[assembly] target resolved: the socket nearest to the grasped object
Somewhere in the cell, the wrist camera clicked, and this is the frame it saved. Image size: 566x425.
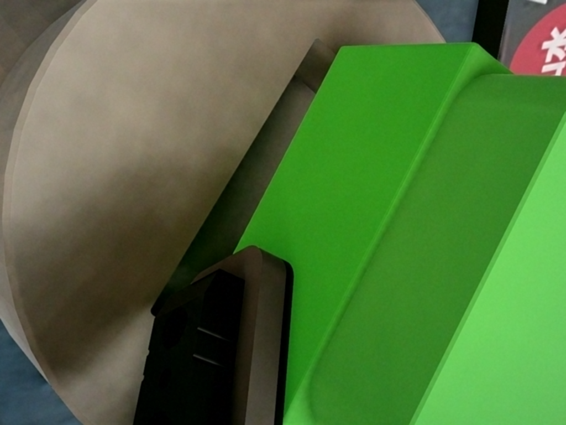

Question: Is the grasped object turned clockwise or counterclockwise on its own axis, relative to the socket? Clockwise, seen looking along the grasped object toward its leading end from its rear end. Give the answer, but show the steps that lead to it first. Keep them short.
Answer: Across its leading end, its midline runs from (252, 360) to (394, 84)
Matched to the socket, that would run from (236, 352) to (406, 96)
So it's rolled about 8° counterclockwise
So: counterclockwise

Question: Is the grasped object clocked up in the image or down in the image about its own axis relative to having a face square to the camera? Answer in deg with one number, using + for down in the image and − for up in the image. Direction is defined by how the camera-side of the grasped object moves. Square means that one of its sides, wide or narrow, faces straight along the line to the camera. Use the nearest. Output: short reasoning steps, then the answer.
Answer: Across its leading end, its midline runs from (252, 360) to (394, 84)
Square to the camera, that would run from (266, 365) to (381, 76)
So it's rolled about 7° up in the image
So: -7

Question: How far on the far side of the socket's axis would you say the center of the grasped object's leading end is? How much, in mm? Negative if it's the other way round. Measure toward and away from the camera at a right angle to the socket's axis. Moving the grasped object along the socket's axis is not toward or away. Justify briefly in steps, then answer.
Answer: Leading end at (324, 221), socket at (299, 213)
Gap along the axis ≈ 8.5 mm
Pushed straight in, it lands at (300, 218)
Its miss has a component of 1.5 px farther from the camera
Scale that way ≈ 3.9 px/mm
Offset = 1.5 / 3.9 = 0.4 mm
So: 0.4

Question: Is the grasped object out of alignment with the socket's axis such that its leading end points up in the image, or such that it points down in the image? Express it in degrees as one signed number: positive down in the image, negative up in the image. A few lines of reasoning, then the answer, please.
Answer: Leading end at (324, 221)
50 mm back along its center line: (519, 298)
If it were straight, that would be at (534, 247)
The difference has a component of 52.3 px down in the image
At about 7.26 px/mm, that's 52.3 / 7.26 = 7.2 mm
Its rear end leans asin(7.2 / 50) = 8° that way, so its leading end points up in the image
So: -8

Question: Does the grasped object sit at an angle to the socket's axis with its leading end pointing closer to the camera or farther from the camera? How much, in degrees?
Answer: farther, 1 degree
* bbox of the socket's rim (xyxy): [147, 34, 418, 391]
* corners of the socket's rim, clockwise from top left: (317, 34), (418, 135), (281, 391), (147, 313)
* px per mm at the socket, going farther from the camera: 3.9
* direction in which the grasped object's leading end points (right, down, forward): [-0.49, -0.20, 0.85]
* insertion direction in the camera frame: [-0.53, -0.06, 0.85]
